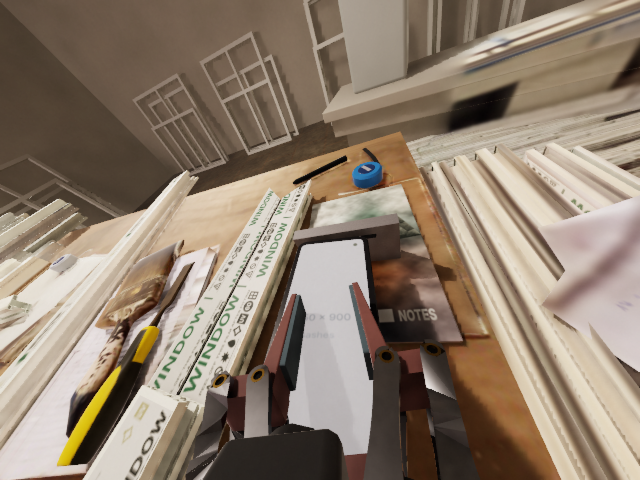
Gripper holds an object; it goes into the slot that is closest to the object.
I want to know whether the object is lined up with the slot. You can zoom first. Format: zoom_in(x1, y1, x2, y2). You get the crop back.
zoom_in(240, 120, 580, 460)
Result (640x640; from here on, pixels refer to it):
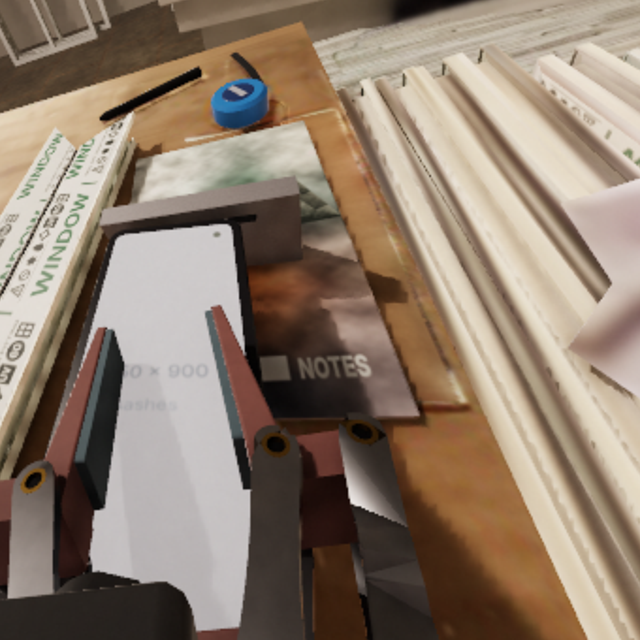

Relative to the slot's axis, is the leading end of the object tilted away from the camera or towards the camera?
Away

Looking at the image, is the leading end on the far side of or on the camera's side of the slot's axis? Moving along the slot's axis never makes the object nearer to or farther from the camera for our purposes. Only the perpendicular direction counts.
Camera's side

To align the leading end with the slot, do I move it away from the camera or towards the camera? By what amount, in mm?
6.1 mm away

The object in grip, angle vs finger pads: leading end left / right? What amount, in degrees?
9 degrees right

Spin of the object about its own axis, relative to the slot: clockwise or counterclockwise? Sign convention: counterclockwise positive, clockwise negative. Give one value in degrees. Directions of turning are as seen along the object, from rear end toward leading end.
-5

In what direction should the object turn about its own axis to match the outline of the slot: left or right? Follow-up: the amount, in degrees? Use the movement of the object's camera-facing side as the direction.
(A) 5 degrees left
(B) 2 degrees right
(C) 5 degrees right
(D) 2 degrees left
A
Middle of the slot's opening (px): (191, 226)
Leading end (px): (173, 226)
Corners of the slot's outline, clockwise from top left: (130, 232), (256, 213), (257, 220), (134, 238)
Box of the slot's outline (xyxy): [130, 213, 257, 238]
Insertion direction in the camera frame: [0.09, -0.76, 0.64]
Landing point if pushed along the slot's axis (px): (173, 220)
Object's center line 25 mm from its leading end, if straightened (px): (171, 258)
